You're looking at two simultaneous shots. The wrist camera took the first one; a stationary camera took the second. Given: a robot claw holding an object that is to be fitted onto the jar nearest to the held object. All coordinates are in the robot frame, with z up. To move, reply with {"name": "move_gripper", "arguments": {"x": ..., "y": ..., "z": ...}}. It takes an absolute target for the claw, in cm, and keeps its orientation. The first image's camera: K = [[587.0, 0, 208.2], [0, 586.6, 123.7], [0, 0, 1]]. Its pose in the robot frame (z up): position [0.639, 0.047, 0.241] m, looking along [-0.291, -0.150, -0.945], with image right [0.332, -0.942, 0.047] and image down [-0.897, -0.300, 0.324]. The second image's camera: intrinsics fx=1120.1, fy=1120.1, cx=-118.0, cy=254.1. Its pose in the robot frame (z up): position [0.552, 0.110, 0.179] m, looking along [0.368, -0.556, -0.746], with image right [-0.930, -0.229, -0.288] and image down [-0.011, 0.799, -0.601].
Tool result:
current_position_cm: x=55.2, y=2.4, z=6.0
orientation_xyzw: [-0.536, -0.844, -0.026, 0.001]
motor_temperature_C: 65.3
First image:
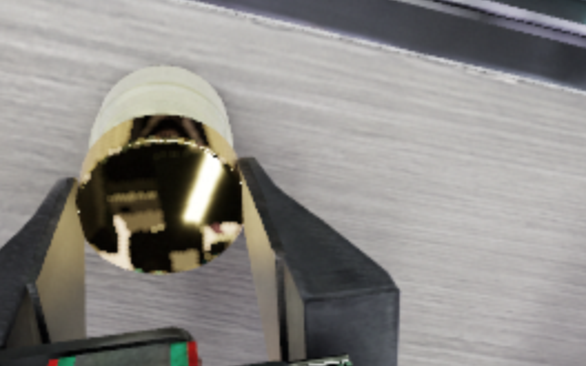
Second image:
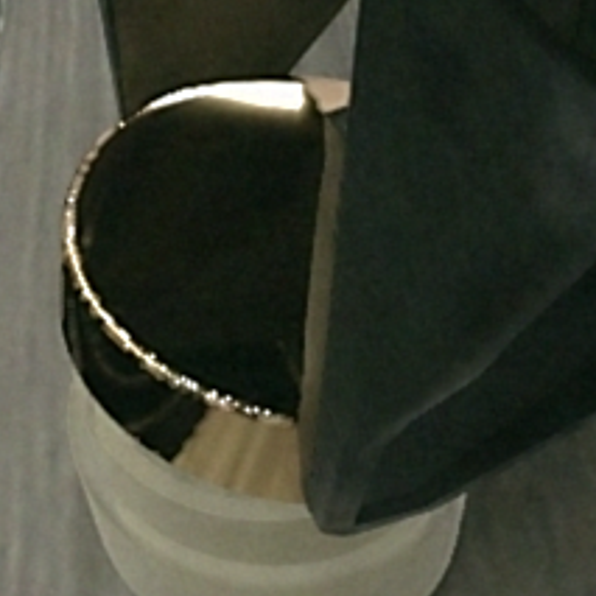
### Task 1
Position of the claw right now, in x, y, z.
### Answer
x=55.2, y=2.4, z=6.0
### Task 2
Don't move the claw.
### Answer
{"name": "move_gripper", "arguments": {"x": 55.2, "y": 2.4, "z": 6.0}}
